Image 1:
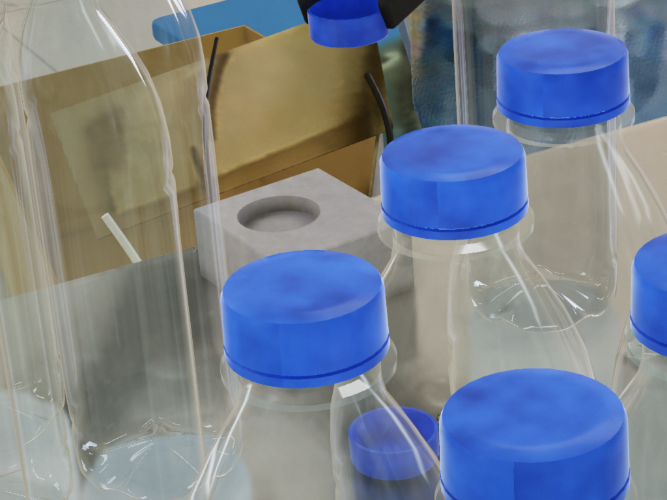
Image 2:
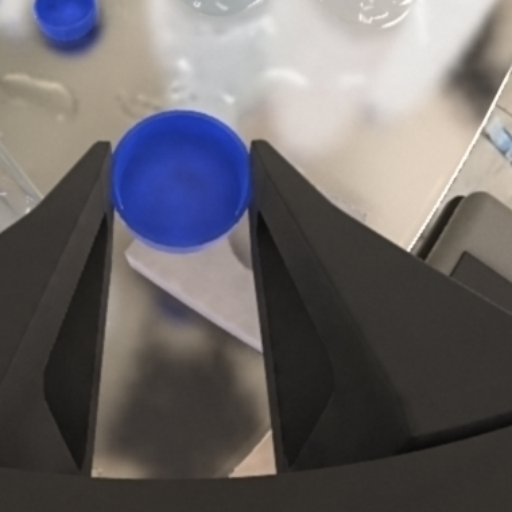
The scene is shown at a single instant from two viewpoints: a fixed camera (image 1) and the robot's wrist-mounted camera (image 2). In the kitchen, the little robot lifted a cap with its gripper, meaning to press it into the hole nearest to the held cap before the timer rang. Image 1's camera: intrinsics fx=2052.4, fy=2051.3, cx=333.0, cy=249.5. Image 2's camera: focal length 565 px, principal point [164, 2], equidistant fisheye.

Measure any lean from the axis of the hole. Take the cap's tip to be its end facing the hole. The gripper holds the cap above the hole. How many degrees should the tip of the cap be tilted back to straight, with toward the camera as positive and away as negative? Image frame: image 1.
-2°

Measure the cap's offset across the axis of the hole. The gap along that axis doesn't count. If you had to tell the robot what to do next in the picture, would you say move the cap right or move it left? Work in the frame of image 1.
I'd say move it left.

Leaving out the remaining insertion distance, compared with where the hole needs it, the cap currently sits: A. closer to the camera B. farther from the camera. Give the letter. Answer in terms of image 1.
A
